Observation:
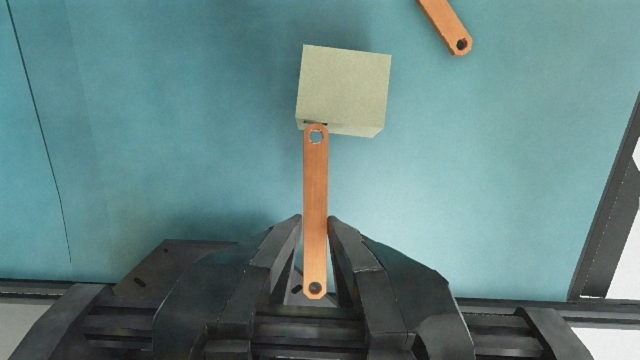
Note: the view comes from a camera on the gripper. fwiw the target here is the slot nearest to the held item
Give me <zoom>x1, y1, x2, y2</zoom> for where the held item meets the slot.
<zoom>250, 70, 390, 210</zoom>
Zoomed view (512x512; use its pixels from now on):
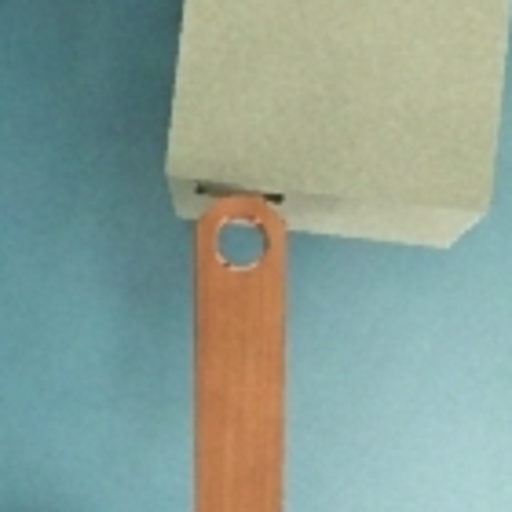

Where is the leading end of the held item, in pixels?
[240, 197]

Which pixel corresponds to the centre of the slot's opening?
[239, 194]

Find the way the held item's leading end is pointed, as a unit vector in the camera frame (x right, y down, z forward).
[0.01, -0.99, -0.12]

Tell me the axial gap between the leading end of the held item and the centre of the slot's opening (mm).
2.4 mm

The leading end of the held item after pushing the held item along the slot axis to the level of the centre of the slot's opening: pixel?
[242, 181]

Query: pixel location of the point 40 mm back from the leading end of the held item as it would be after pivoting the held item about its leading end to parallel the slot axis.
[212, 453]

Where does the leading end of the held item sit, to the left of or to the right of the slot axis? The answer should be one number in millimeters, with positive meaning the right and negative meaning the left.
0.3

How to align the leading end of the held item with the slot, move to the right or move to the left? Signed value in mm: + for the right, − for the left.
-0.3

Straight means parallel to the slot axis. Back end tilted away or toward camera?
away

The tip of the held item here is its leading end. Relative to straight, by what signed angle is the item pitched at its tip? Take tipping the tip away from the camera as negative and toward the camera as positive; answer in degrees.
+8°

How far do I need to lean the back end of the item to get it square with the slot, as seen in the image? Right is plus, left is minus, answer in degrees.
-6°

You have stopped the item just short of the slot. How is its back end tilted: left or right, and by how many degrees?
Right, 6°

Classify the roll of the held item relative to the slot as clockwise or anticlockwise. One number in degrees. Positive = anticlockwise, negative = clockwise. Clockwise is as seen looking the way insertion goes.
-1

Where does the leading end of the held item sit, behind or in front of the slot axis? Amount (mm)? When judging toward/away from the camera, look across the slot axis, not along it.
Can't tell exactly from this view: somewhere between 13.0 mm in front and 1.0 mm in front. A closer look or another angle would help.

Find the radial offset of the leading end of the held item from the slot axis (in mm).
8.3 mm
